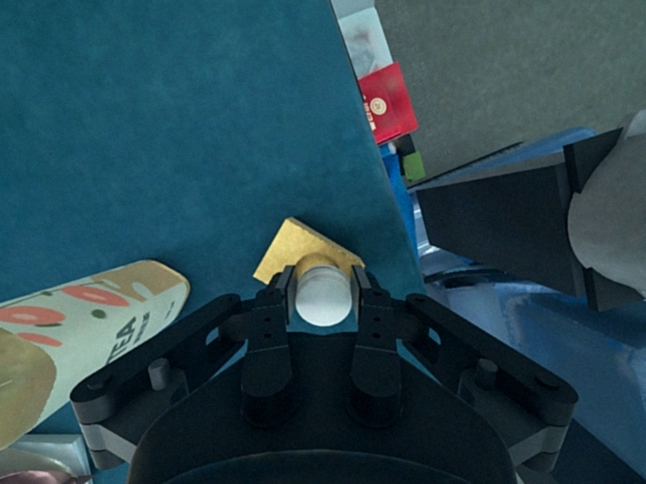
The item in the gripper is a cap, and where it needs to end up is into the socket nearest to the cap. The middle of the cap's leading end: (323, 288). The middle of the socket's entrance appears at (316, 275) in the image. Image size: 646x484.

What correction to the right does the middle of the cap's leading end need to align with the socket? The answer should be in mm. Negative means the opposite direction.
-6.3

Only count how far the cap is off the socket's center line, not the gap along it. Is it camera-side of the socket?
Yes.

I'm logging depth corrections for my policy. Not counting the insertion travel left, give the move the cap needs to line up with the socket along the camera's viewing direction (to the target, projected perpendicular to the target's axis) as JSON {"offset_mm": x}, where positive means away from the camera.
{"offset_mm": 2.0}

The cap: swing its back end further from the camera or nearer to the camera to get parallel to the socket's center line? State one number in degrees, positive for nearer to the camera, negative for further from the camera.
12

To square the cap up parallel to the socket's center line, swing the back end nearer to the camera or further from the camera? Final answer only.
nearer

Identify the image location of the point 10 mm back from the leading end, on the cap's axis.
(323, 296)

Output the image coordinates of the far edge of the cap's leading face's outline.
(321, 310)

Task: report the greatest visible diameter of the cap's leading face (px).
53 px

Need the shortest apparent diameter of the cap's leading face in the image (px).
46 px

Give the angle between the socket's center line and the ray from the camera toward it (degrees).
17°

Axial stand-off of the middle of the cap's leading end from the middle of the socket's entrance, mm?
Hard to tell at this size: about 31 to 52 mm. A closer look would settle it.

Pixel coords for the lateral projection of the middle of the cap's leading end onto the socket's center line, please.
(314, 290)

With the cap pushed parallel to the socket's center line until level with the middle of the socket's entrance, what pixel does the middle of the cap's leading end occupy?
(323, 273)

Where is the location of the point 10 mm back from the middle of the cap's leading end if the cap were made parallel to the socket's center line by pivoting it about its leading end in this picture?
(323, 293)
